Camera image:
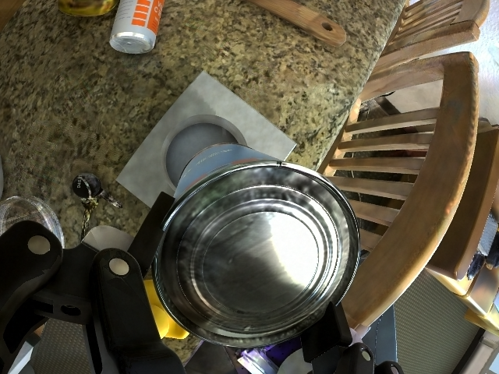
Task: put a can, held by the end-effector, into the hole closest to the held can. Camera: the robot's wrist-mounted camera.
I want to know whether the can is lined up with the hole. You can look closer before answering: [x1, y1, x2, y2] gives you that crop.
[70, 90, 310, 330]
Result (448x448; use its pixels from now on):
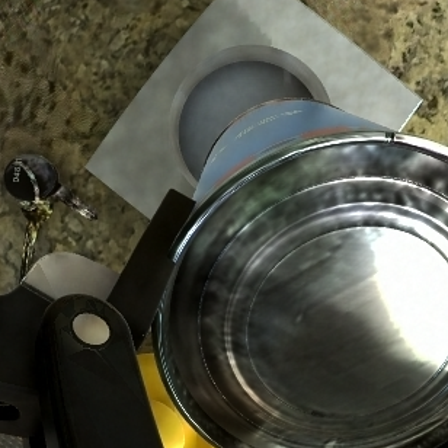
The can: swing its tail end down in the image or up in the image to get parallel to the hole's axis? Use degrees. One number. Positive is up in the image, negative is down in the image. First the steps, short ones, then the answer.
Bottom at x=294, y=192
50 mm back along its center line: x=313, y=233
If it were straight, that would be at x=313, y=201
The difference has a component of 32.3 px down in the image
At about 3.38 px/mm, that's 32.3 / 3.38 = 9.6 mm
Its tail end leans asin(9.6 / 50) = 11° that way, so its bottom points up in the image
Final answer: 11
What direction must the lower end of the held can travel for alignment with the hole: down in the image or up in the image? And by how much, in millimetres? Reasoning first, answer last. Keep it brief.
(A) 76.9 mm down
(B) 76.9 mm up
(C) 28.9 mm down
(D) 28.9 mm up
Bottom at x=294, y=192, hole at x=251, y=126
Gap along the axis ≈ 30.3 mm
Pushed straight in, it lands at x=287, y=189
Its miss has a component of 63.6 px down in the image
Scale that way ≈ 2.2 px/mm
Offset = 63.6 / 2.2 = 28.9 mm
Final answer: D
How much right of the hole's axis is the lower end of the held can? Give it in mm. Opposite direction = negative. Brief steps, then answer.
Bottom at x=294, y=192, hole at x=251, y=126
Gap along the axis ≈ 30.3 mm
Pushed straight in, it lands at x=287, y=189
Its miss has a component of 36.3 px right
Scale that way ≈ 2.19 px/mm
Offset = 36.3 / 2.19 = 16.6 mm
Final answer: 16.6
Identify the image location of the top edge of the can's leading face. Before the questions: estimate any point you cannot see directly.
x=297, y=97
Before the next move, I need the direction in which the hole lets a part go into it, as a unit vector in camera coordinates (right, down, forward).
[-0.19, -0.02, 0.98]
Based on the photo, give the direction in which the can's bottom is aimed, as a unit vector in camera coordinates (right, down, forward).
[-0.19, -0.21, 0.96]
